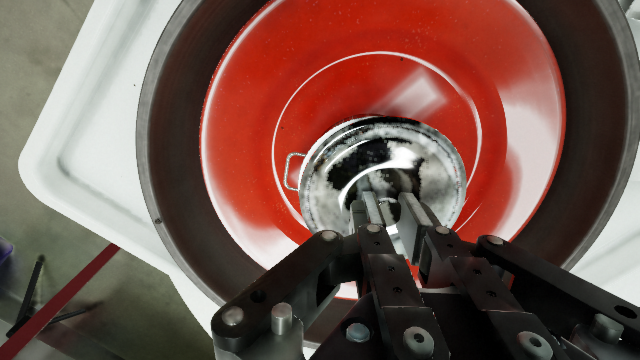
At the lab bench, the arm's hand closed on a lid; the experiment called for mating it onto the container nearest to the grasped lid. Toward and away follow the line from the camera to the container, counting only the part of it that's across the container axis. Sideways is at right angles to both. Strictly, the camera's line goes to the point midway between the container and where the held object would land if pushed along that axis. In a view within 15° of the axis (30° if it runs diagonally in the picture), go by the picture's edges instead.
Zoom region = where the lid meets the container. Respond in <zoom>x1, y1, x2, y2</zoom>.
<zoom>240, 60, 530, 350</zoom>
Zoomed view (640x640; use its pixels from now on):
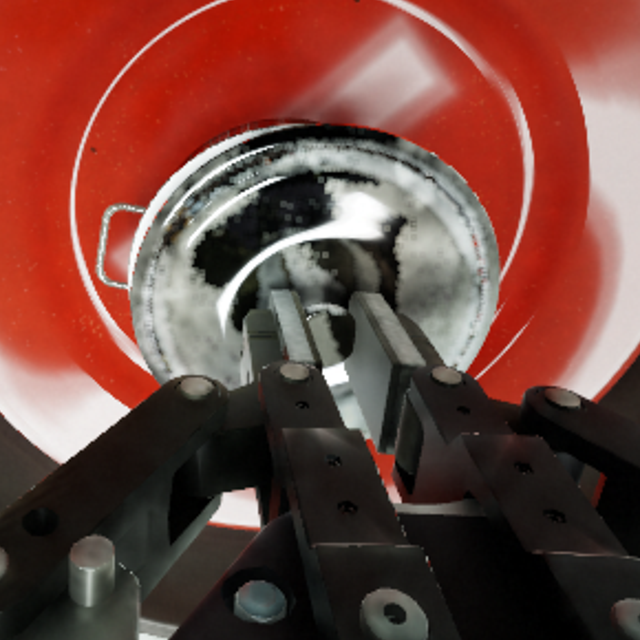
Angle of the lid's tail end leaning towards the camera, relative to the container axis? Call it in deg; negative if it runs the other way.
0.1
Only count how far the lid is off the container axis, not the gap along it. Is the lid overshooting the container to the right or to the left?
right
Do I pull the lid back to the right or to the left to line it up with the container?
left
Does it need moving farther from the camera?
Yes.
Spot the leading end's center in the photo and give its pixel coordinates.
(311, 303)
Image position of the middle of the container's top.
(287, 283)
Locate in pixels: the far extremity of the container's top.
(328, 407)
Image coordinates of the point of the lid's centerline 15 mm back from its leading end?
(322, 332)
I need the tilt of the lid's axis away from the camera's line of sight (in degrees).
30.1°
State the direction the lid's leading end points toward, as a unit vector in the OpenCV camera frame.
[0.02, -0.42, 0.91]
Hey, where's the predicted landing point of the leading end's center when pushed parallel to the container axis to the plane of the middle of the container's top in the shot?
(296, 259)
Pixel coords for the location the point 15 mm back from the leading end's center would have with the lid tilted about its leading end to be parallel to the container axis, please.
(322, 333)
